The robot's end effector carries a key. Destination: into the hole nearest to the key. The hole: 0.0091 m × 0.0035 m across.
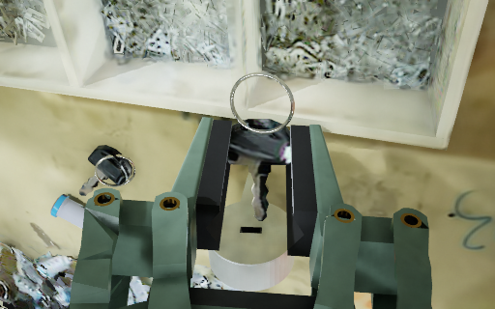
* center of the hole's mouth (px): [251, 230]
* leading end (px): [260, 219]
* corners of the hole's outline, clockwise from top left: [241, 227], [260, 227], [260, 233], [241, 232]
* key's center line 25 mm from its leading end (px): [259, 179]
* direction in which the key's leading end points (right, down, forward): [0.03, 0.78, 0.62]
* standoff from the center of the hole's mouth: 9 mm
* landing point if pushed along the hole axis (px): [260, 233]
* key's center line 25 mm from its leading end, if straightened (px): [260, 178]
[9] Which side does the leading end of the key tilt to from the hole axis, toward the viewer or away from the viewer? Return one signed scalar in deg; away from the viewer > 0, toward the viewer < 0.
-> 2
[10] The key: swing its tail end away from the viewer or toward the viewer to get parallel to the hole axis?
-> away
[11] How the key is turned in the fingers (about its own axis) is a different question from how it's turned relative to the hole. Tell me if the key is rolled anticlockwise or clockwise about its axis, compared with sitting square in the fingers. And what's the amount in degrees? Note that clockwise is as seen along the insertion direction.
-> 0°
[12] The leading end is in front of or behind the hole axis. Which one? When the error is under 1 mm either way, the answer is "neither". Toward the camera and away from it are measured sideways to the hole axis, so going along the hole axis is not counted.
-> in front
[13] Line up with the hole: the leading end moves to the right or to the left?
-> left
